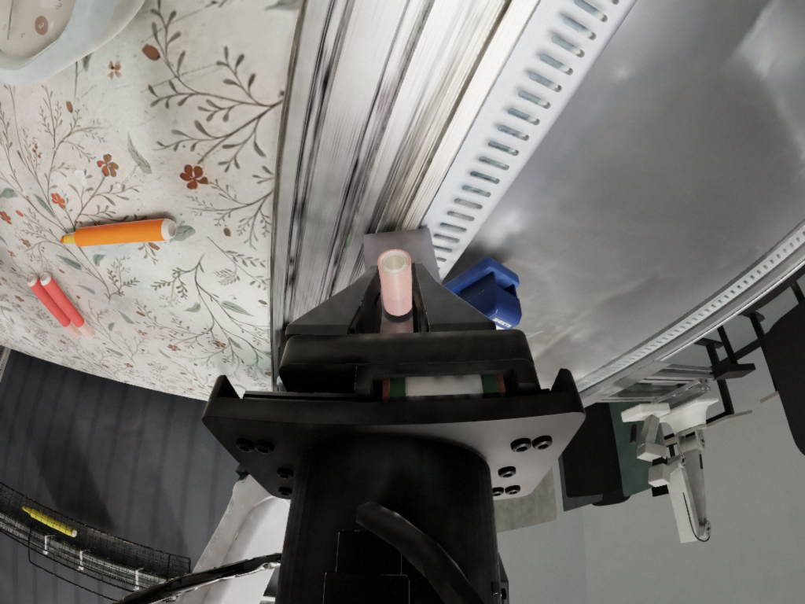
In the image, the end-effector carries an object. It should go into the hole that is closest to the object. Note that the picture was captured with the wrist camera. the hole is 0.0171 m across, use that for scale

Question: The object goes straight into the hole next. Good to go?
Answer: Yes. It's lined up and straight, so push it straight in.
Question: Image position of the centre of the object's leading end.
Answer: [398, 303]
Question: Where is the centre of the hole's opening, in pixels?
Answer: [398, 308]
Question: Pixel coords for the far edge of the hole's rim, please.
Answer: [397, 295]
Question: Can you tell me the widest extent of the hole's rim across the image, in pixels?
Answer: 32 px
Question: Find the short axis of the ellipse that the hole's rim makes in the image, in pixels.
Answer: 27 px
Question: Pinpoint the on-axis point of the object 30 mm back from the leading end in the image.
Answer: [394, 268]
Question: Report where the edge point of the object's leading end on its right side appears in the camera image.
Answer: [412, 302]
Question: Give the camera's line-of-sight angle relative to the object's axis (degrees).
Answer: 32 degrees
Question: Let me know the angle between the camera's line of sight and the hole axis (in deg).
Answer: 31 degrees
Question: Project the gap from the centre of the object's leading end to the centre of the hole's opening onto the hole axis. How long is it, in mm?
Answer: 4.9 mm
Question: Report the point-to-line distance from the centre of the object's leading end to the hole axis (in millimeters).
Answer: 0.3 mm
